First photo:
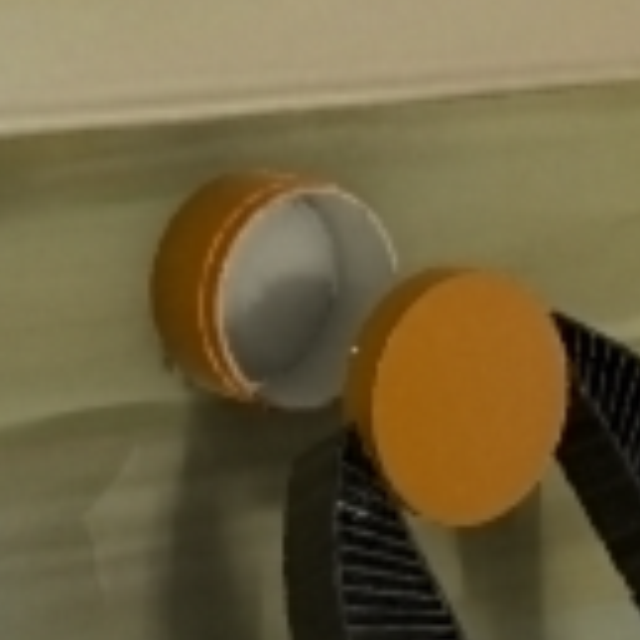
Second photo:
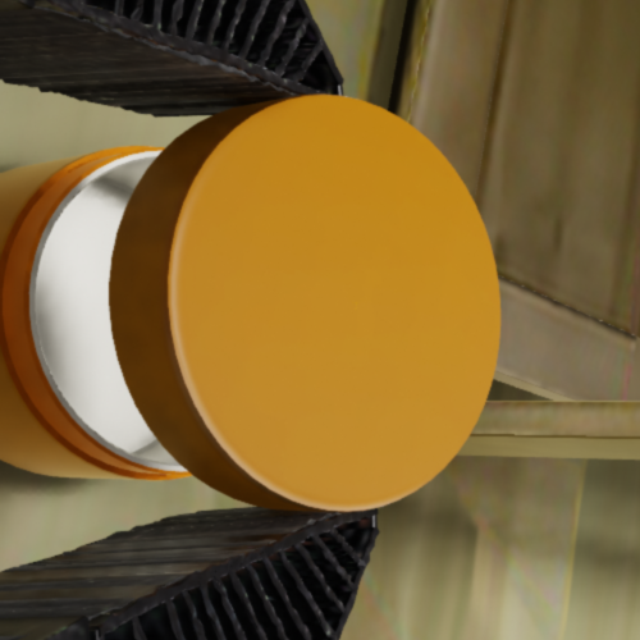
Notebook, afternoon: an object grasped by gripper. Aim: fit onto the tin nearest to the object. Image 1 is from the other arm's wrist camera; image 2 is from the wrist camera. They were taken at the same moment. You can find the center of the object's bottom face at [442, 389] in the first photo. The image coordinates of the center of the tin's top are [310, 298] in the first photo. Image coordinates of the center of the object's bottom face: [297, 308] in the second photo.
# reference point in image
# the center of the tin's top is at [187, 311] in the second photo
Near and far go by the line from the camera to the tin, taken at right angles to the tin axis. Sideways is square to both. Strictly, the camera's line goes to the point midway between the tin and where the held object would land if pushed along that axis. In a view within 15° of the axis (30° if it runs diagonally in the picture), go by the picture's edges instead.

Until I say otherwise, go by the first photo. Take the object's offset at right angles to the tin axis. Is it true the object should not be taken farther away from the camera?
Yes
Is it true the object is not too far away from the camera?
No
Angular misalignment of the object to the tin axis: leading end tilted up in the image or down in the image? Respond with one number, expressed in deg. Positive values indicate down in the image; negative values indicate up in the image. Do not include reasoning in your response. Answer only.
+0.4
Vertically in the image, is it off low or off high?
Low
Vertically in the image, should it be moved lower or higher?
Higher
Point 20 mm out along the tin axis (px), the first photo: [358, 311]
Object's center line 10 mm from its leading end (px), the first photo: [470, 397]
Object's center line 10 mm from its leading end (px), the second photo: [350, 304]
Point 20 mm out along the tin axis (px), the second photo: [272, 304]
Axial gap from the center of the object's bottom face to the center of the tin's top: 43.5 mm
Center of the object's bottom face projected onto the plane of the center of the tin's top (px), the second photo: [96, 324]
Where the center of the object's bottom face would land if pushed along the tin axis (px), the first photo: [332, 356]
